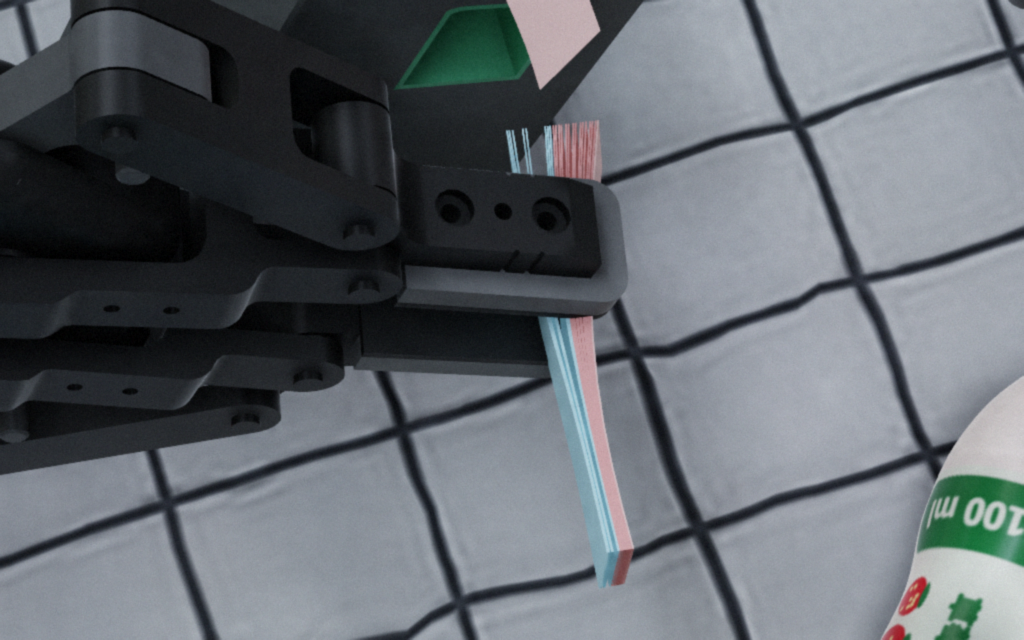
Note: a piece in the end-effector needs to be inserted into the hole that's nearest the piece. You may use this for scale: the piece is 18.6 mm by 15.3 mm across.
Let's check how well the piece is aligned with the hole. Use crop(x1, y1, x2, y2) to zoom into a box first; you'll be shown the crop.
crop(180, 0, 770, 590)
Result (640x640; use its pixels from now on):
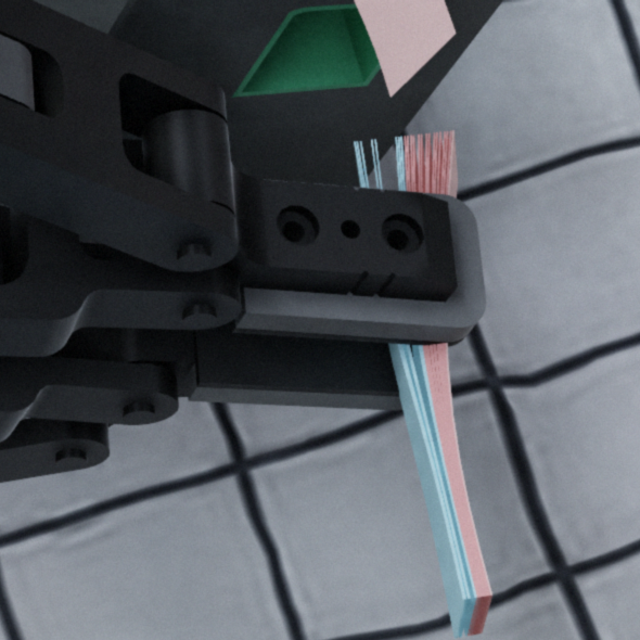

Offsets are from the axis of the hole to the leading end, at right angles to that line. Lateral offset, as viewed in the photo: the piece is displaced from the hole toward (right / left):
Right

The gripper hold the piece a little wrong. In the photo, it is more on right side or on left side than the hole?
Right side

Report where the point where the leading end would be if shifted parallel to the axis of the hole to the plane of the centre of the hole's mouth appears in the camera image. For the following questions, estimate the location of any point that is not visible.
(371, 47)

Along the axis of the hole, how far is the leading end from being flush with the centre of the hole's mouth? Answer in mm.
20 mm

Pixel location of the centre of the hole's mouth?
(330, 49)

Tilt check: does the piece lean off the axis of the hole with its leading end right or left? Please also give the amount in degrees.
9° right

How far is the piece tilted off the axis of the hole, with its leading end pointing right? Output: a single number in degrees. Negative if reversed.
9

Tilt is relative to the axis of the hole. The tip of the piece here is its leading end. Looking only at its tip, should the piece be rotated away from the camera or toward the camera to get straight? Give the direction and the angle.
Toward the camera, 3°

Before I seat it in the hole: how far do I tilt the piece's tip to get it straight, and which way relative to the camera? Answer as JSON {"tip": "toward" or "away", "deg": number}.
{"tip": "toward", "deg": 3}

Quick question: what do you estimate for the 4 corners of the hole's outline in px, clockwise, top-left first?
(297, 9), (421, 5), (361, 86), (241, 92)

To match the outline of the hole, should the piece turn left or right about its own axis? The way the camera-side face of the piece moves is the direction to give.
Right

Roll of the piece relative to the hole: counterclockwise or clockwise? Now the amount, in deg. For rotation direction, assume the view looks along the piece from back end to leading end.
26° counterclockwise

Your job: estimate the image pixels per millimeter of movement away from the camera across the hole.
2.9

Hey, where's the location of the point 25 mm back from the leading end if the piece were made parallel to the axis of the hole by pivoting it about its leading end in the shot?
(451, 303)

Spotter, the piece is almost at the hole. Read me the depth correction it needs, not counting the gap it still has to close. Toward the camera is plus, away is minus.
+4 mm

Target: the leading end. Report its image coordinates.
(406, 159)

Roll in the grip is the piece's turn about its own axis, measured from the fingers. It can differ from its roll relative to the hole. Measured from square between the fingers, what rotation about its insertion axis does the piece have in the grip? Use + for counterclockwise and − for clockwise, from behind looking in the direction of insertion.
22°

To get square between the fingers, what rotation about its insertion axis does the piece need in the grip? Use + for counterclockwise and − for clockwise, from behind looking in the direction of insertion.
-22°
